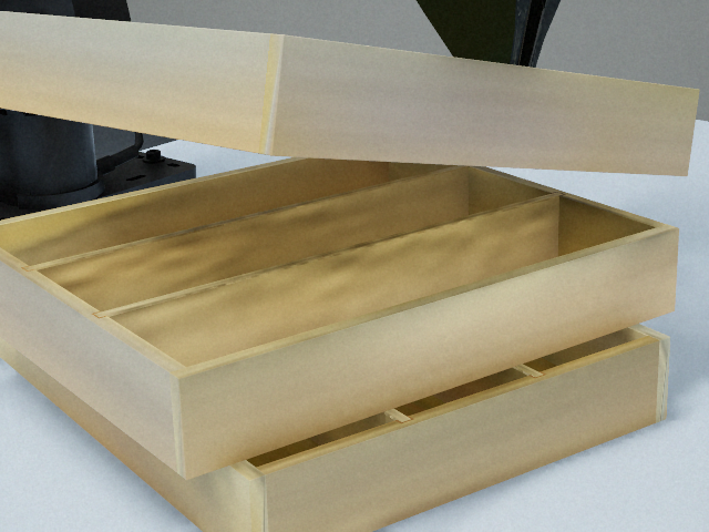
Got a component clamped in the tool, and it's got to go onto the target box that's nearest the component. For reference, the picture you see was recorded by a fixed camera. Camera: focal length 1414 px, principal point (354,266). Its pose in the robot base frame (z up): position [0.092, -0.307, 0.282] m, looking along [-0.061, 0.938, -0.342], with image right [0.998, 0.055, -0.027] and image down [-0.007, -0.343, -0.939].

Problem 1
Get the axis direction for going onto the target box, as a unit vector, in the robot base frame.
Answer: [0.00, 0.00, -1.00]
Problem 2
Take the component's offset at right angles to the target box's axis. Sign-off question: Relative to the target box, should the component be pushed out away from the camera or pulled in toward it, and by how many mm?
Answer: In toward the camera, 5 mm
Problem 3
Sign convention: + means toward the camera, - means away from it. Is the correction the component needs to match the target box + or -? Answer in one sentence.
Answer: The correction is +.
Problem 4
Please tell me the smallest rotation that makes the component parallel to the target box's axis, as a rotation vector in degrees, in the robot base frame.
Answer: [13, -7, 0]
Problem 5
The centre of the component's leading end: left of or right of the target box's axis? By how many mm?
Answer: right, 10 mm
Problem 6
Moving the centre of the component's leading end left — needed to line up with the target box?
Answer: yes
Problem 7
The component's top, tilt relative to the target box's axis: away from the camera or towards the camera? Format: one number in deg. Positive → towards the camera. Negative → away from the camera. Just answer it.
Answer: -12
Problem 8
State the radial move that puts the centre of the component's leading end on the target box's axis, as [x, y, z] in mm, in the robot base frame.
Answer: [-9.8, -5.9, 0.0]
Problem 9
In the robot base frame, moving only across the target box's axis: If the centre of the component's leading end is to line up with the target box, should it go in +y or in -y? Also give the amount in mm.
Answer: -y, 6 mm
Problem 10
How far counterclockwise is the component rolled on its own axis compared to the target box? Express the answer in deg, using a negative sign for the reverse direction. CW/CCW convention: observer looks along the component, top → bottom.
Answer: 8
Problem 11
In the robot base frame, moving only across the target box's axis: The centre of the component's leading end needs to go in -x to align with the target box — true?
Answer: yes
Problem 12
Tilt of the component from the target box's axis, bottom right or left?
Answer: left
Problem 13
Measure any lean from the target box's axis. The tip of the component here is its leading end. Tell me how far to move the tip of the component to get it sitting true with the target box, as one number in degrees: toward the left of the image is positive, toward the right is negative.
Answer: -8°
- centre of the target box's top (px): (309,228)
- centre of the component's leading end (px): (329,139)
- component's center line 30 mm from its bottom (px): (336,71)
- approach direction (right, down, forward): [0.03, 0.94, 0.34]
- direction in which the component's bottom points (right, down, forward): [-0.11, 0.99, 0.13]
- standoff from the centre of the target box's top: 40 mm
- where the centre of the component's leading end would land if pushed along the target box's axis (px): (332,224)
